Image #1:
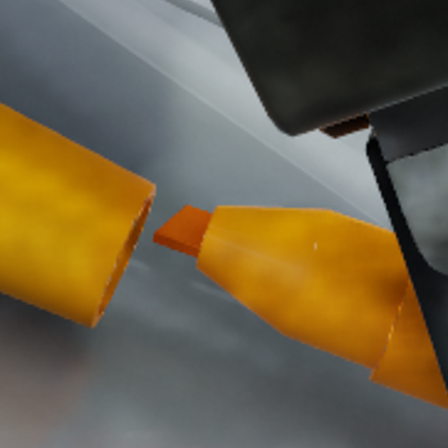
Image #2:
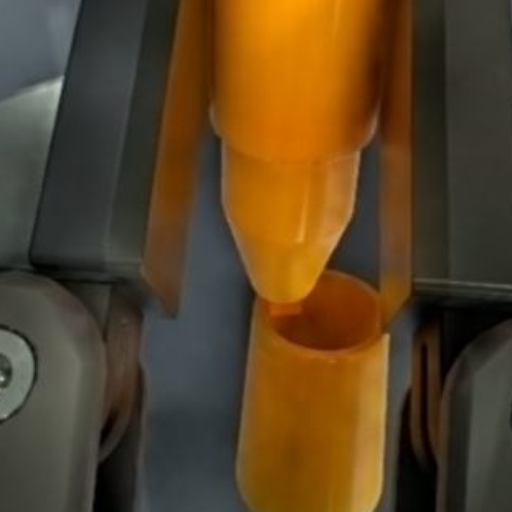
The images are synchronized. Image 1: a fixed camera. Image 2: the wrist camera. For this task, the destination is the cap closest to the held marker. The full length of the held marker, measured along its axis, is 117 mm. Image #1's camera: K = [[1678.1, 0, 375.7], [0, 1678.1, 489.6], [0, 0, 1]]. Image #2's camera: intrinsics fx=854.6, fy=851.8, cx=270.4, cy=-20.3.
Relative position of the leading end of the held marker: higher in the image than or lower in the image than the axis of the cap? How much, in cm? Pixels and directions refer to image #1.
0.46 cm higher
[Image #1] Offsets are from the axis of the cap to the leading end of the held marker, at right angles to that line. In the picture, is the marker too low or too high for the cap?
It's too high in the picture.
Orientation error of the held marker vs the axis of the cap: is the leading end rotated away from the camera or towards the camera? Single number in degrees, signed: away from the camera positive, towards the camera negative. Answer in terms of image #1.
2
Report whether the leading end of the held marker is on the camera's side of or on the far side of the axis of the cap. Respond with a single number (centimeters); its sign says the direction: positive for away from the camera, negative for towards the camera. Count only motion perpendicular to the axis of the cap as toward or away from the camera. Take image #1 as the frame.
0.30
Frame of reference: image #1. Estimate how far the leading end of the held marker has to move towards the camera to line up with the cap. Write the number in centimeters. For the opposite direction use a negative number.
0.30
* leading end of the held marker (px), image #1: (158, 223)
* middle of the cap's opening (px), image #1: (124, 257)
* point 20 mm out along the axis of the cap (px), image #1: (303, 339)
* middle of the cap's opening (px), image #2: (321, 309)
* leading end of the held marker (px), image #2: (284, 314)
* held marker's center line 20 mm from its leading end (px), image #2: (294, 166)
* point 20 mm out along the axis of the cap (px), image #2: (333, 157)
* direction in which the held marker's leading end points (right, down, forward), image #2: [-0.05, 0.92, 0.38]
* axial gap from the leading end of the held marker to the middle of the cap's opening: 0.16 cm
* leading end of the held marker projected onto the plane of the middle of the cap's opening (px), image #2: (283, 325)
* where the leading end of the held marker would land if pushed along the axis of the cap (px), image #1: (144, 217)
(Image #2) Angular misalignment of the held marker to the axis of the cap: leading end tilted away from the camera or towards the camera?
away
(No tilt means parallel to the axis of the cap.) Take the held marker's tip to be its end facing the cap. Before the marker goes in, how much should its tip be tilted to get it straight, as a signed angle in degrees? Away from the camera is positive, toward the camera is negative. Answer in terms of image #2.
-5°
